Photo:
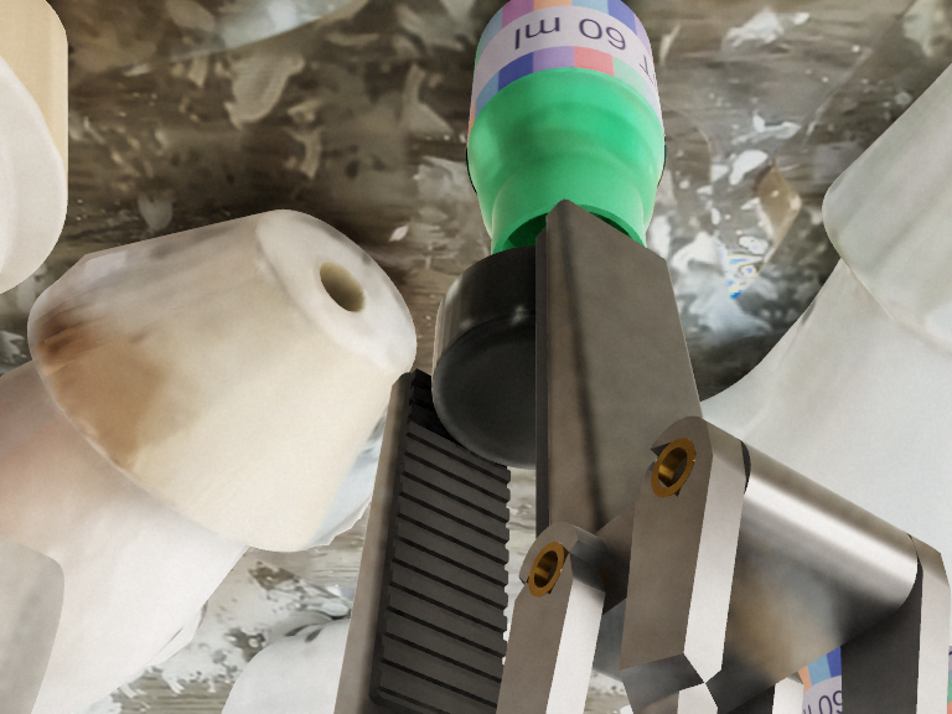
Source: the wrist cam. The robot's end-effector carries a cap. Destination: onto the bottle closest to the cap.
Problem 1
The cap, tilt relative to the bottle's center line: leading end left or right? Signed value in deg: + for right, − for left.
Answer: 0
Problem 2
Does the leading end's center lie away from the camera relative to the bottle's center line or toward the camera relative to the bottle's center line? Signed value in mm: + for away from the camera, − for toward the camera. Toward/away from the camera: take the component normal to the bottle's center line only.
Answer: 2.1
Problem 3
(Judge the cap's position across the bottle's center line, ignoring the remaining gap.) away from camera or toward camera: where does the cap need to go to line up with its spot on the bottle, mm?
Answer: toward camera, 2.1 mm
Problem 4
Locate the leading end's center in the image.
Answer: (540,328)
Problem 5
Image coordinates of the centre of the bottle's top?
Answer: (568,270)
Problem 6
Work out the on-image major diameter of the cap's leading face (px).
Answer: 210 px
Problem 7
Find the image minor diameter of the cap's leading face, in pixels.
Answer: 160 px
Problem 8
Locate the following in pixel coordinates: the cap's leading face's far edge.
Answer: (542,404)
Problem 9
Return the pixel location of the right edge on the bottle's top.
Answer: (649,268)
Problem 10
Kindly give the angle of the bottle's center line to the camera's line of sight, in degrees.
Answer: 37 degrees
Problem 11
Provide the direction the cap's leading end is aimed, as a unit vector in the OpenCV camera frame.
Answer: [0.04, -0.66, 0.75]
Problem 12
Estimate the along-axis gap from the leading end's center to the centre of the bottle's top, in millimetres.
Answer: 13.7 mm
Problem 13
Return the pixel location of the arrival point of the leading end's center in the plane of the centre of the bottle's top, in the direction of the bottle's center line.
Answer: (540,280)
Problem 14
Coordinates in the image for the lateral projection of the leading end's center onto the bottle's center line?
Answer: (570,318)
